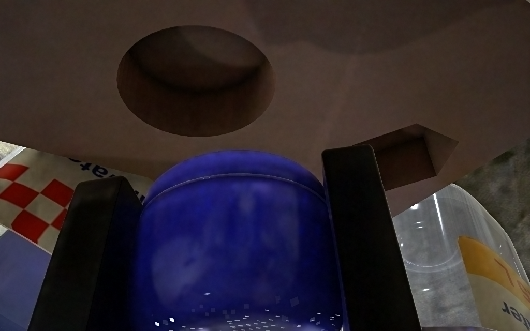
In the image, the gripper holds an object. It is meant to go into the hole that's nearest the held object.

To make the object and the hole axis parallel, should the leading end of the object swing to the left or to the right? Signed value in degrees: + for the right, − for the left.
-1
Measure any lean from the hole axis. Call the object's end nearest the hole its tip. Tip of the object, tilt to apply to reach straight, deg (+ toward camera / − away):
2°
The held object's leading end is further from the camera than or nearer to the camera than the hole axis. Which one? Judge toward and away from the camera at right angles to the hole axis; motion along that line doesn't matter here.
nearer
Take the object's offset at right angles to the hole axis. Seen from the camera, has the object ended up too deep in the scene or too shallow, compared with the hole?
Too shallow
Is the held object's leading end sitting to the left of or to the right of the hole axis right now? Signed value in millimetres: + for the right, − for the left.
7
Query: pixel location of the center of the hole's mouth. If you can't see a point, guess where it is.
(198, 89)
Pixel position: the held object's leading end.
(236, 200)
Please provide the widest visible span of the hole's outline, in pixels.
159
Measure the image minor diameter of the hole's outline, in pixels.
111
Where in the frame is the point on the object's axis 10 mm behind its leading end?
(237, 257)
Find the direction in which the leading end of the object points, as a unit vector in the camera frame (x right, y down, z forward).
[-0.05, -0.81, 0.59]
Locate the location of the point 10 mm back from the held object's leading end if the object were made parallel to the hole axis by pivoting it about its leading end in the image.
(239, 258)
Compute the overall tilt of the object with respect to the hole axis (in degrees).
2
